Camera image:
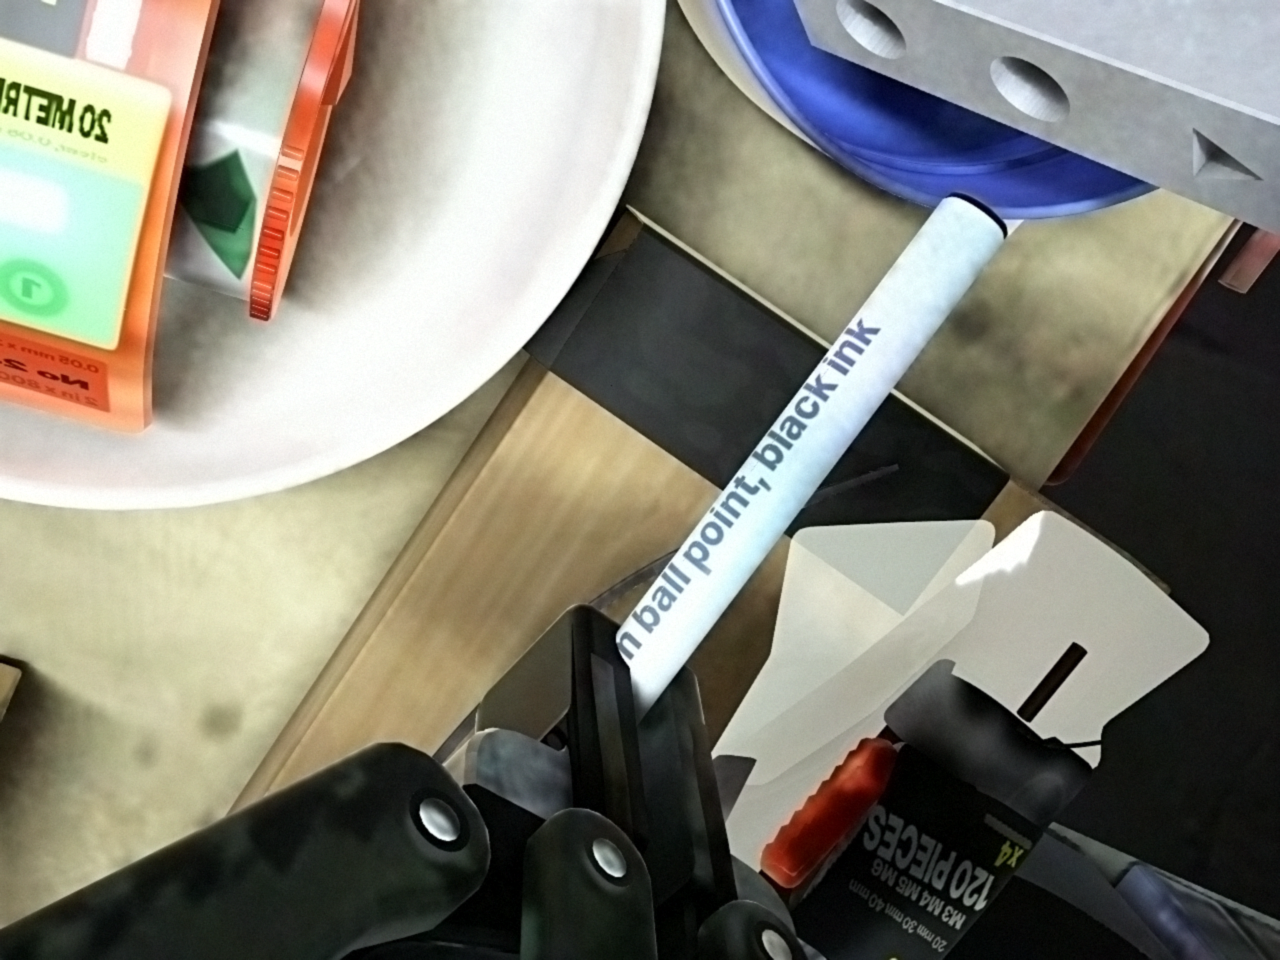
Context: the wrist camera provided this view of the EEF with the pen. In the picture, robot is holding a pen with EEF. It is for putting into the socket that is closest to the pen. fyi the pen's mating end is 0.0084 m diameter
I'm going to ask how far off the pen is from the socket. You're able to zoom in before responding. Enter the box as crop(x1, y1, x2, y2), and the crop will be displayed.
crop(760, 0, 1240, 480)
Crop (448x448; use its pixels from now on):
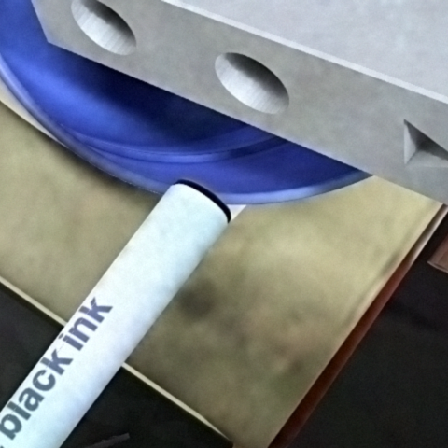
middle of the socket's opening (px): (251, 83)
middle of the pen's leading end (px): (205, 197)
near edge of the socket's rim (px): (264, 65)
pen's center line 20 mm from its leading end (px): (106, 328)
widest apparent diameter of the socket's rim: 86 px
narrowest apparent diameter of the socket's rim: 42 px
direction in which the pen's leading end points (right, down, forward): [0.60, -0.80, -0.05]
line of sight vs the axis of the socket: 63°
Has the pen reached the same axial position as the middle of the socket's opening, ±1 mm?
no
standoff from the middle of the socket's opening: 1.53 cm
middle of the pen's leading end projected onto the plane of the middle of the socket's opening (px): (278, 100)
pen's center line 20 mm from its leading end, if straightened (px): (108, 325)
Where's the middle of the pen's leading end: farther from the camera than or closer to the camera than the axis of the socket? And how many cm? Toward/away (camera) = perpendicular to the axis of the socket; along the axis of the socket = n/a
0.04 cm closer
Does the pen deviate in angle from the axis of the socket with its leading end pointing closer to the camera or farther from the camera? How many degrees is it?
7° closer
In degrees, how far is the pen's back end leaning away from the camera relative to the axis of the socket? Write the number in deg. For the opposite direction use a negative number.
7
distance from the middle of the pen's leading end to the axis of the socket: 0.40 cm
